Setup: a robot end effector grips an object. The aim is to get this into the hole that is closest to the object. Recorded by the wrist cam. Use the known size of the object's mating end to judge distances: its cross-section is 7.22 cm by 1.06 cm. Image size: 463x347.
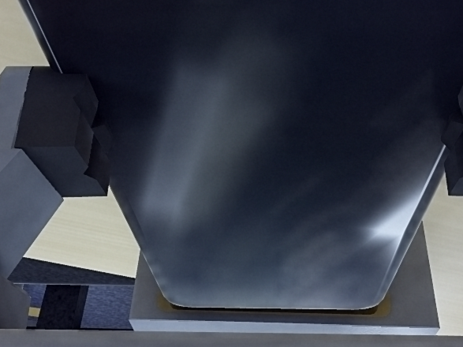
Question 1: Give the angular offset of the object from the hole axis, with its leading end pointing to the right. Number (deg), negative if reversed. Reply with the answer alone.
1

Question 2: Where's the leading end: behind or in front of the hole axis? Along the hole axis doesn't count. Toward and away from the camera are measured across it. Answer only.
in front

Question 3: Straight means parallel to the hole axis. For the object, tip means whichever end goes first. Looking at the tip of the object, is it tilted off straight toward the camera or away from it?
Away

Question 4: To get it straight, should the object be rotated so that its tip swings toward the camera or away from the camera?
Toward the camera
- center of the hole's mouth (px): [272, 296]
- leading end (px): [272, 296]
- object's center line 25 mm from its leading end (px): [272, 266]
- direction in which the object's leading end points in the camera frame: [0.06, 0.47, 0.88]
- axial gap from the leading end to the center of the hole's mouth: 7.5 mm
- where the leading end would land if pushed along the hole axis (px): [272, 305]
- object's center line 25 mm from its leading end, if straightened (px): [274, 260]
